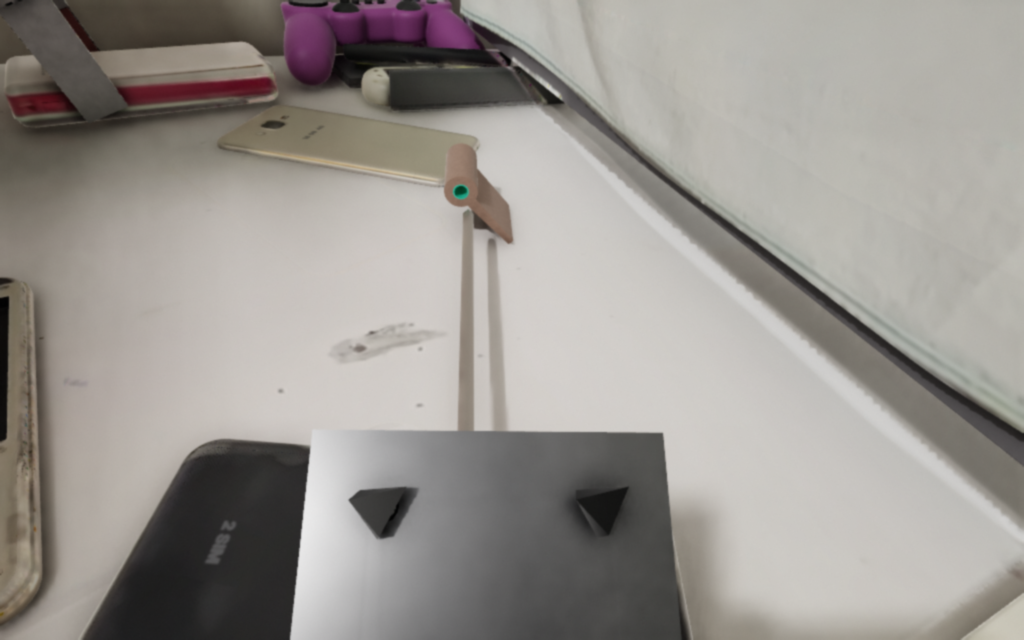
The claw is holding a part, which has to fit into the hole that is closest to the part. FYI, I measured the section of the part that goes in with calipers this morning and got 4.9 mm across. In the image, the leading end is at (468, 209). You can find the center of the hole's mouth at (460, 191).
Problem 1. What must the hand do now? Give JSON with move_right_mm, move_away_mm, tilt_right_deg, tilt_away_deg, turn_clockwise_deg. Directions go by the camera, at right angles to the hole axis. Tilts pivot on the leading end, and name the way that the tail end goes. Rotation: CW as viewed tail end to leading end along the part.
{"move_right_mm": -3.4, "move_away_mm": -3.8, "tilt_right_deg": 0, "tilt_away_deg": 0, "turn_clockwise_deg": 0}
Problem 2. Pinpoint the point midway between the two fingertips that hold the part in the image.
(464, 562)
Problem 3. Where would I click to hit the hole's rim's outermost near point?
(460, 185)
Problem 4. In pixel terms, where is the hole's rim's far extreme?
(460, 197)
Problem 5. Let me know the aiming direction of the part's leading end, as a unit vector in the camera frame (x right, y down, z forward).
[-0.05, -0.63, 0.77]
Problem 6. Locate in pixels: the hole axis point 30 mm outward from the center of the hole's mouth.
(460, 223)
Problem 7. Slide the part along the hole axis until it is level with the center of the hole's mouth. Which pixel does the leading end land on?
(468, 199)
